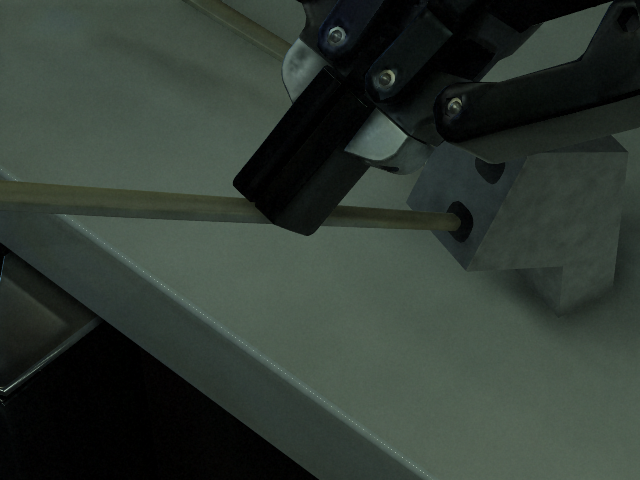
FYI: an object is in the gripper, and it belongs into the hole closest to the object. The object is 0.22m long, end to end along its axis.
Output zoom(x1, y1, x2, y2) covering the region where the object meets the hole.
zoom(380, 160, 510, 290)
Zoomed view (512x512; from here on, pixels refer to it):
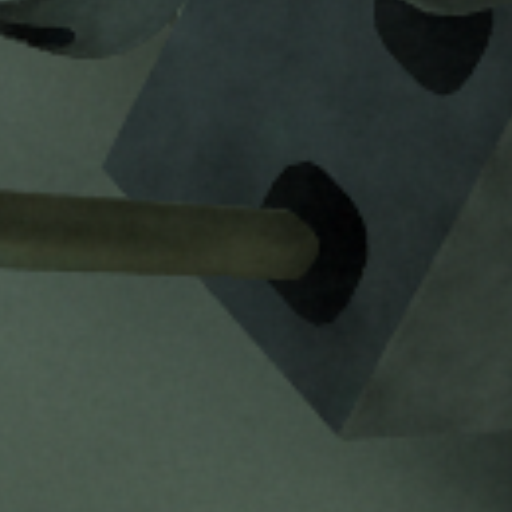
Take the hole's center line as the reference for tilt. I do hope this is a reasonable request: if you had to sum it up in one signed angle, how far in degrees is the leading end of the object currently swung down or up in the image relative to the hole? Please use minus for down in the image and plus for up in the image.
-3°
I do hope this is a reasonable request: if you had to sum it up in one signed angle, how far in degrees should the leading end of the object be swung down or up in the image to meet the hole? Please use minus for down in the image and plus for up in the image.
+3°
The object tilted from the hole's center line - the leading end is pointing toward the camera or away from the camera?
away
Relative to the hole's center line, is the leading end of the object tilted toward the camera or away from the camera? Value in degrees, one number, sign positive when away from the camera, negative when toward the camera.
17
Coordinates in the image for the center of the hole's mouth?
(309, 243)
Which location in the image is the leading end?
(287, 244)
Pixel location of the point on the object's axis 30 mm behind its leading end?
(75, 231)
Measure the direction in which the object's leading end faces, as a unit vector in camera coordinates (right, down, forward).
[0.54, 0.02, 0.84]
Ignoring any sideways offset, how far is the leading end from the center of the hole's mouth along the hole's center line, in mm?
2.4 mm
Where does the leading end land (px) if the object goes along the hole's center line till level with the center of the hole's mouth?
(311, 243)
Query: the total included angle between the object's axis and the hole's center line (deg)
18°
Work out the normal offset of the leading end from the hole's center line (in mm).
0.2 mm
